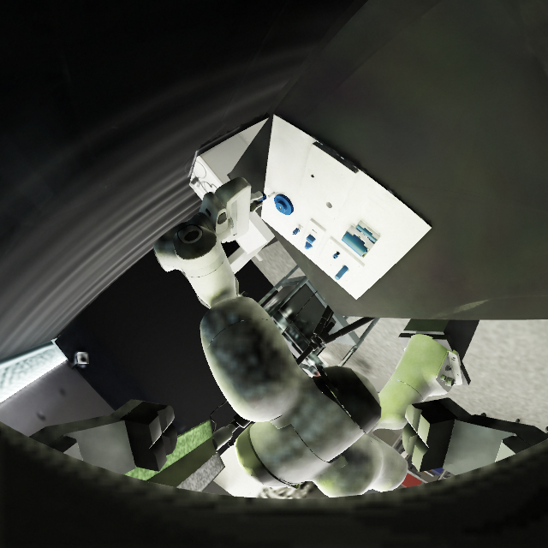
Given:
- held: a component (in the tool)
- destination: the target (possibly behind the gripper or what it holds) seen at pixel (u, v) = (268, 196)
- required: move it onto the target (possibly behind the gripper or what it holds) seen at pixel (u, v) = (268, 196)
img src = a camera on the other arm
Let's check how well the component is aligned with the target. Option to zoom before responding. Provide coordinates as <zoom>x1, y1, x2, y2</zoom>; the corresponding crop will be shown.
<zoom>220, 140, 320, 240</zoom>
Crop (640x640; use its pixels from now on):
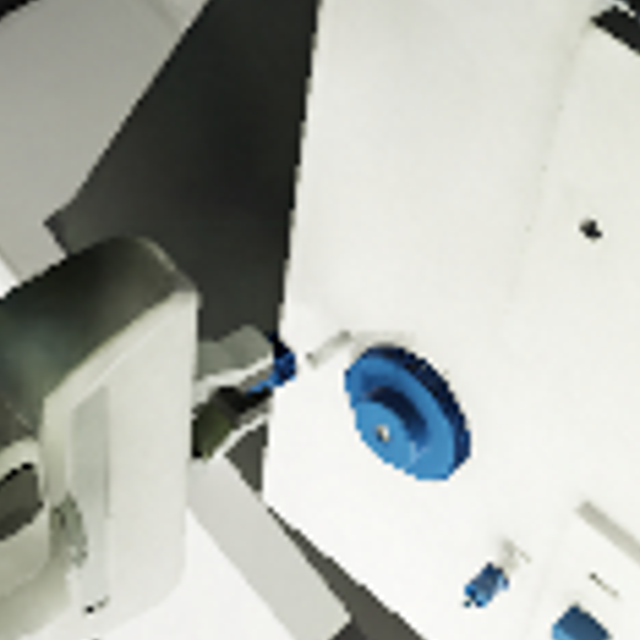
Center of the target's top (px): (310, 363)
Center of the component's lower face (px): (284, 355)
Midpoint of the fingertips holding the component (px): (263, 370)
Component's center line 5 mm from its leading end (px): (274, 360)
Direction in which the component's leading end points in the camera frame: [0.78, -0.53, 0.33]
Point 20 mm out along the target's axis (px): (276, 388)
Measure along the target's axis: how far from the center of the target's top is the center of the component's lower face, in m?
Unclear at this size: about 0.0000 to 0.0480 m. A closer look would help.
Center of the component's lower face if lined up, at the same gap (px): (295, 374)
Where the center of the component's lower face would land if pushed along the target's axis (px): (299, 343)
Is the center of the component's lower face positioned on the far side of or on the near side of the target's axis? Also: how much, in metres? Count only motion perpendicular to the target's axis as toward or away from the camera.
Can't tell exactly from this view: probably between 0.0050 m to the near side and 0.0140 m to the far side. A closer look or another angle would help.
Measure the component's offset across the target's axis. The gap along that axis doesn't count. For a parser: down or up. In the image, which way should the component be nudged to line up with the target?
down
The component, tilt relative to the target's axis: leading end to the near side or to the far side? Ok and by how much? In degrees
Unclear from this view: probably between 20° to the near side and 9° to the far side. A closer look or another angle would help.
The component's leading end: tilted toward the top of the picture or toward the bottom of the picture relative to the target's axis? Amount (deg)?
Hard to tell from this view: probably between 7° up and 21° down. I'd look again from closer, or from another side.
